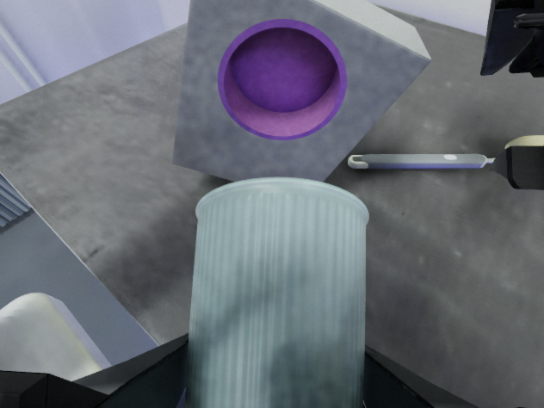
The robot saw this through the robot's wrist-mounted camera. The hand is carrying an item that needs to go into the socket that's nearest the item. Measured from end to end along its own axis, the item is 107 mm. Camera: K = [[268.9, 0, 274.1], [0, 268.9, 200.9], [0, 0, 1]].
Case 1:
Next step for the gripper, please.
Tilt the item's tail end 8° toward the camera, pivoting on its leading end. Move the item 5 mm left. Then guide it straight in.
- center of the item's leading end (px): (280, 219)
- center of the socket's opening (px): (280, 91)
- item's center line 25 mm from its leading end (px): (278, 270)
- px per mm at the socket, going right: 1.4
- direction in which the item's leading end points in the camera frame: [0.05, -0.90, 0.44]
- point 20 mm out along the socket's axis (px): (279, 108)
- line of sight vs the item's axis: 68°
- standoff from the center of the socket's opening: 108 mm
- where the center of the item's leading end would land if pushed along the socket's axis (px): (287, 91)
